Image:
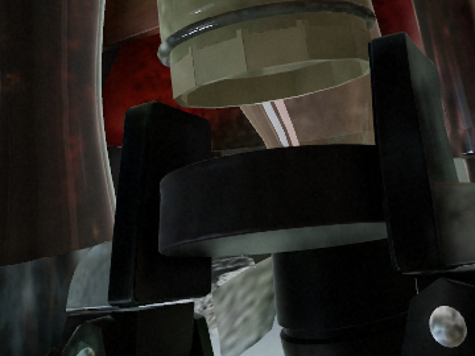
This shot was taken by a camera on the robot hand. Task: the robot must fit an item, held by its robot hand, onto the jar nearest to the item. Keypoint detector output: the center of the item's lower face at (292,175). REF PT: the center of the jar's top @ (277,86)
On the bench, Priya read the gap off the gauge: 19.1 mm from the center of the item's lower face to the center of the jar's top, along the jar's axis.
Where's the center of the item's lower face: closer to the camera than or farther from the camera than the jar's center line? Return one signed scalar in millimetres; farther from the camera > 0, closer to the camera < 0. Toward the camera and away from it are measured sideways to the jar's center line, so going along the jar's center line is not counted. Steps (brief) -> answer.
Leading end at (292,175), jar at (277,86)
Gap along the axis ≈ 19.1 mm
Pushed straight on, it lands at (276,81)
Its miss has a component of 5.1 px closer to the camera
Scale that way ≈ 0.82 px/mm
Offset = 5.1 / 0.82 = 6.2 mm
Answer: -6.2

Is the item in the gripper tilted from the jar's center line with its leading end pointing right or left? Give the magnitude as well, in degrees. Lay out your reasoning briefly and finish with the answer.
Leading end at (292,175)
10 mm back along its center line: (295,230)
If it were straight, that would be at (300,229)
The difference has a component of 5.2 px left
At about 5.3 px/mm, that's 5.2 / 5.3 = 1.0 mm
Its back end leans asin(1.0 / 10) = 6° that way, so its leading end points right
Answer: 6° right

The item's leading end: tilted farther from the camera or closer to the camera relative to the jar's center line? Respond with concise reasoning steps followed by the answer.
If it were straight, the item would be seen about 89° from end-on
It's seen about 80° from end-on
Its back end leans 89 - 80 = 9° closer to the camera, so its leading end points farther from the camera
Answer: Farther
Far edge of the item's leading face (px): (293,195)
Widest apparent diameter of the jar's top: 202 px
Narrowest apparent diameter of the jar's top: 35 px
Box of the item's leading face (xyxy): [160, 143, 417, 198]
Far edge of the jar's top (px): (279,100)
